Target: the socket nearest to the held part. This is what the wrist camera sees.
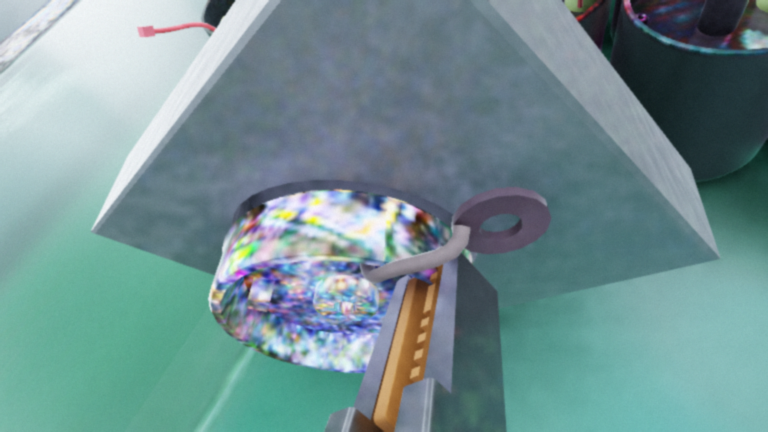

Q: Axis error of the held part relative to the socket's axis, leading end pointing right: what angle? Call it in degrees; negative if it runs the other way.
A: -1
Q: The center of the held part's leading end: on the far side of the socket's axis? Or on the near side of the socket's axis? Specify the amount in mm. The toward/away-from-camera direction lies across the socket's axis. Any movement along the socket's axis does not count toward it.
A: near side, 1.6 mm
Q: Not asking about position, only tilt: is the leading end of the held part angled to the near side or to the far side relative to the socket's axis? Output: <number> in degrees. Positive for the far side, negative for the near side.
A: 9
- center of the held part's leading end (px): (349, 266)
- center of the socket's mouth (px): (354, 250)
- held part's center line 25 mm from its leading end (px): (341, 343)
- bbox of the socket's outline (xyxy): [232, 180, 476, 294]
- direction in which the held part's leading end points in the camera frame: [0.05, -0.77, 0.63]
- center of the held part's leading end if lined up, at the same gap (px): (351, 268)
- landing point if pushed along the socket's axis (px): (352, 247)
